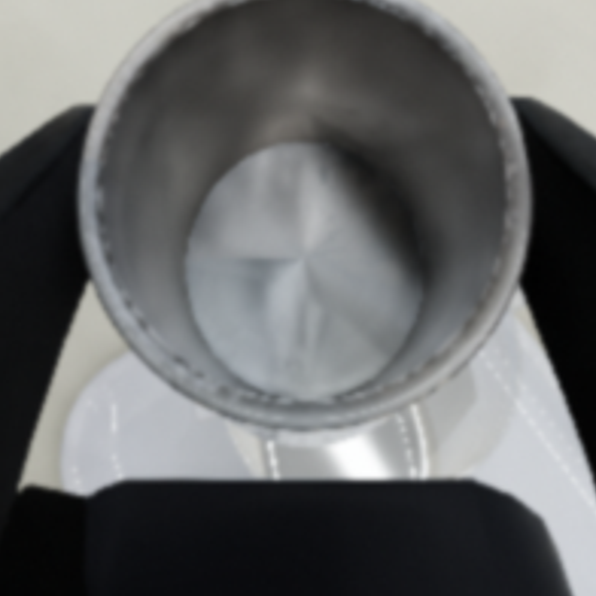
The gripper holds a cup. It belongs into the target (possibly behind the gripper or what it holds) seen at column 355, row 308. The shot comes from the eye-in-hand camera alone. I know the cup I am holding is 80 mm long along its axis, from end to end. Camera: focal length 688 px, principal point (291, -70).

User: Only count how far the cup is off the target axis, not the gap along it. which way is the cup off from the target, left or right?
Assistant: left

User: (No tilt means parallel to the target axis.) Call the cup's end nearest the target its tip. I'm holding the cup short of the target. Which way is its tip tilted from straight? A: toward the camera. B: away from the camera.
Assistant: B

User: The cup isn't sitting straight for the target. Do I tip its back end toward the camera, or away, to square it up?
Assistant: Away

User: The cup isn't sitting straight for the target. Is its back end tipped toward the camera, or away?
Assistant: Toward

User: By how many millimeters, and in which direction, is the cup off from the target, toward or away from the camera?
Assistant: 4.2 mm away from the camera
